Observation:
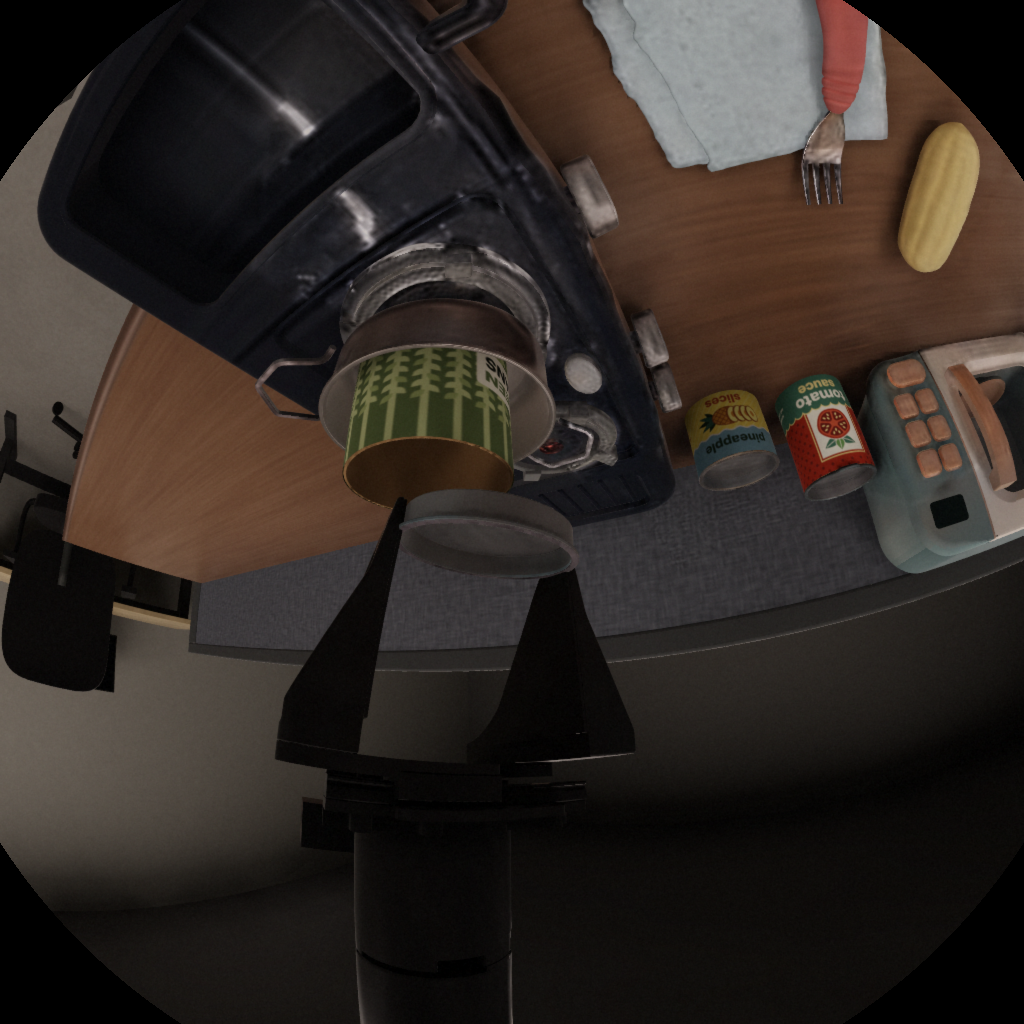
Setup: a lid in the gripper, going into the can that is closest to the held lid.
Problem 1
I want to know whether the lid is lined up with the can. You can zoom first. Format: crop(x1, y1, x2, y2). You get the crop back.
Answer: crop(290, 260, 800, 770)
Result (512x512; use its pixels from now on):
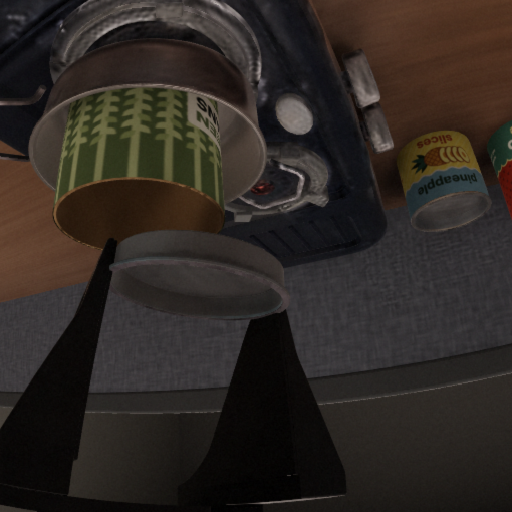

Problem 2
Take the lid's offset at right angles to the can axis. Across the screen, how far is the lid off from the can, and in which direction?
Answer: 21.7 mm to the right

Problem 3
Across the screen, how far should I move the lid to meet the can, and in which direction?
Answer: 21.7 mm to the left

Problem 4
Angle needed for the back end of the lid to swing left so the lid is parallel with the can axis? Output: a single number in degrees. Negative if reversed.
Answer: -8.7

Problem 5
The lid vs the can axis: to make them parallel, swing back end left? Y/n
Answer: no
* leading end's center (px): (199, 266)
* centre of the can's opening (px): (138, 222)
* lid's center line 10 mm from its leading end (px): (195, 294)
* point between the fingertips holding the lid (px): (197, 271)
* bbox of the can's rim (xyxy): [56, 179, 220, 253]
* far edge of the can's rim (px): (142, 253)
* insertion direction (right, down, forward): [-0.04, -0.93, 0.37]
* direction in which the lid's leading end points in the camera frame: [0.11, -0.92, 0.38]
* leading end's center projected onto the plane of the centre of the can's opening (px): (198, 221)
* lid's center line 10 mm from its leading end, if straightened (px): (200, 294)
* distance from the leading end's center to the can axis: 21.7 mm
